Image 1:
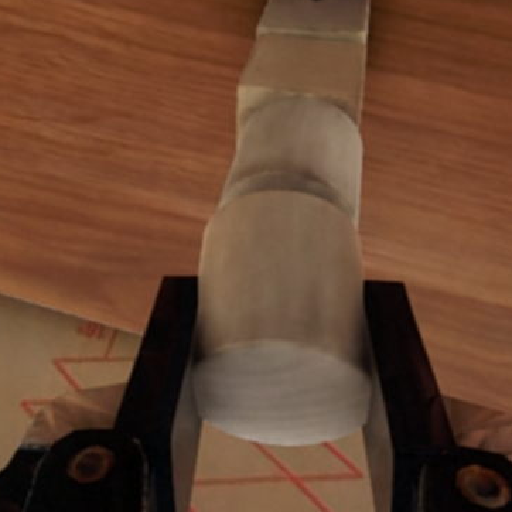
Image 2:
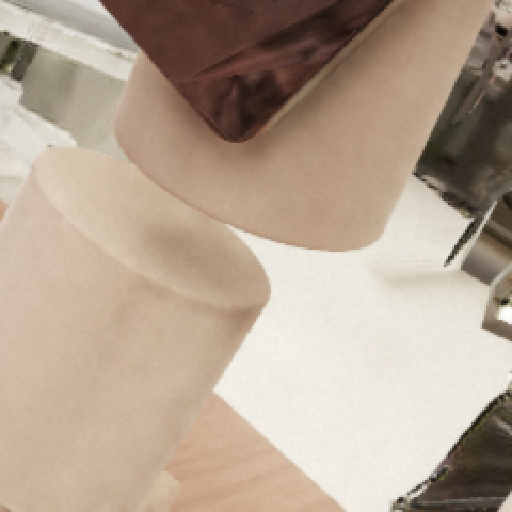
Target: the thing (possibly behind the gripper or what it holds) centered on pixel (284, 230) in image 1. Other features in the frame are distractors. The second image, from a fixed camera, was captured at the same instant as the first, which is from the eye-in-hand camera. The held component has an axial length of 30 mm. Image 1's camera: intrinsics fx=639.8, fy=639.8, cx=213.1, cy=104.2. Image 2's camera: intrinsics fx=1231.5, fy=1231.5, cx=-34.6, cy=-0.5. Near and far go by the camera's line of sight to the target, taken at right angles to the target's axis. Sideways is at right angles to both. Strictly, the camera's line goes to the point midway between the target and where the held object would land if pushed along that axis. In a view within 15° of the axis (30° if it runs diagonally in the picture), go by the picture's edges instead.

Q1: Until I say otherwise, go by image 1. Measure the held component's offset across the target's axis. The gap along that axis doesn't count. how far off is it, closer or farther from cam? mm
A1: closer, 5.7 mm
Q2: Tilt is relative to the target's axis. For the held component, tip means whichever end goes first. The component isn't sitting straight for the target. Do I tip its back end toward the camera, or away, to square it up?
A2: Toward
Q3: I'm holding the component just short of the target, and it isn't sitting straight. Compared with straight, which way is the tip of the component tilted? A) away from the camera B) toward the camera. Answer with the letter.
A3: B
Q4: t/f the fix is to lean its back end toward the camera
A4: true
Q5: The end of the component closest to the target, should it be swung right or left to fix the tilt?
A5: It should be swung right.
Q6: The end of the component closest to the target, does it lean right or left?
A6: It leans left.
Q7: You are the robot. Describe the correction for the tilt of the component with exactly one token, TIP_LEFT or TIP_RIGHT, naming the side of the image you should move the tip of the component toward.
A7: TIP_RIGHT
